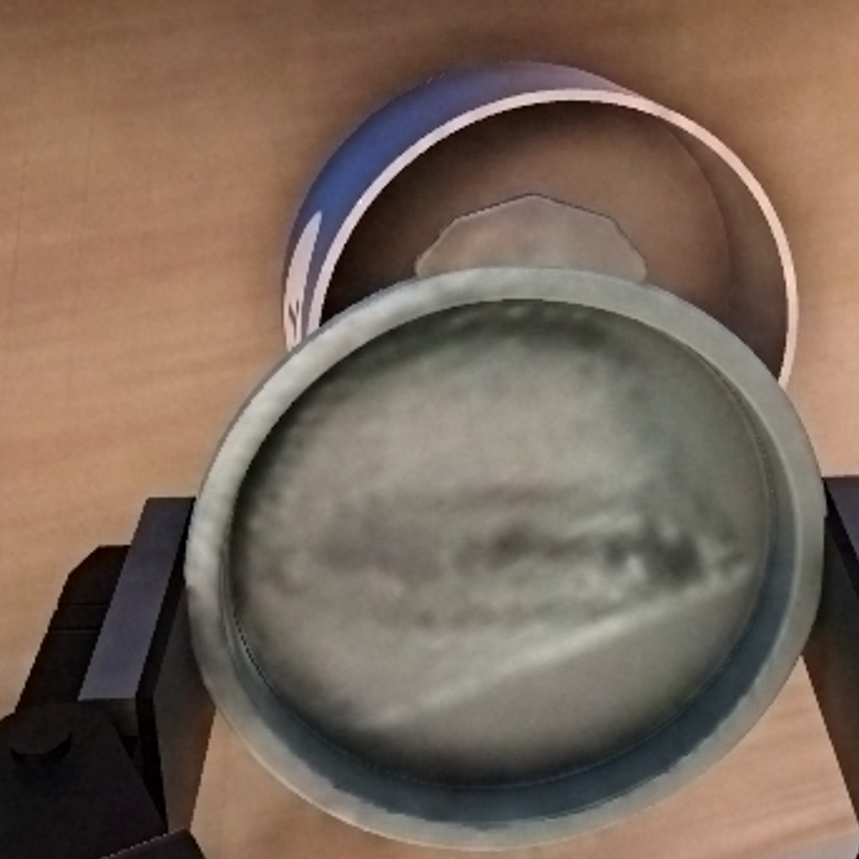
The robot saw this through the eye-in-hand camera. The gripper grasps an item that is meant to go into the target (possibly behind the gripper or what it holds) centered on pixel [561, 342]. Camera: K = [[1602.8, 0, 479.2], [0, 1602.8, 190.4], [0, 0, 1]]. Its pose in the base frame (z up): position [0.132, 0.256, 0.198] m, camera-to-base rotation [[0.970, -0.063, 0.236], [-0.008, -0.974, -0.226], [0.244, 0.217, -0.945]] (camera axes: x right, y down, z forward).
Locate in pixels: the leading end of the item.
(502, 535)

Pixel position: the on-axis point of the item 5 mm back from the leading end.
(509, 558)

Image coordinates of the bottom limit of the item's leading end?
(500, 766)

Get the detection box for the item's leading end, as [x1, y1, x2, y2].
[235, 283, 762, 765]

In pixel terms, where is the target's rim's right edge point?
(790, 324)

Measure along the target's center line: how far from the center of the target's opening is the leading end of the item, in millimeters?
24.9 mm

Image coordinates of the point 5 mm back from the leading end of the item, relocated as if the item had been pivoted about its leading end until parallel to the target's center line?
(515, 555)

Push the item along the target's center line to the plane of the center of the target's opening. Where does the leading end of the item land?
(449, 448)

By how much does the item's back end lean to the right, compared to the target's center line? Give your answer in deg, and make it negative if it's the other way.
-7

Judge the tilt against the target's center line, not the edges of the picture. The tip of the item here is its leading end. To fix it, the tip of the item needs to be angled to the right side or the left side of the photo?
It needs to be angled to the left side.

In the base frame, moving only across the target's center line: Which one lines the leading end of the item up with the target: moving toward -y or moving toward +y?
+y

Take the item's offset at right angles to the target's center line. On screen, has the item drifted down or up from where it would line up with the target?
Down

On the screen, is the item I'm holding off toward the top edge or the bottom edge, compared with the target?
bottom

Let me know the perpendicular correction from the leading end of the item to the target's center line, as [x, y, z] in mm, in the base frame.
[14.0, 12.1, 0.0]

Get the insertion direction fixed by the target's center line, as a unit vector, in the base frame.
[0.00, 0.00, -1.00]

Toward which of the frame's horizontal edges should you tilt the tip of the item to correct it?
Toward the bottom edge

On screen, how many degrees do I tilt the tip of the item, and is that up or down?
3°, down
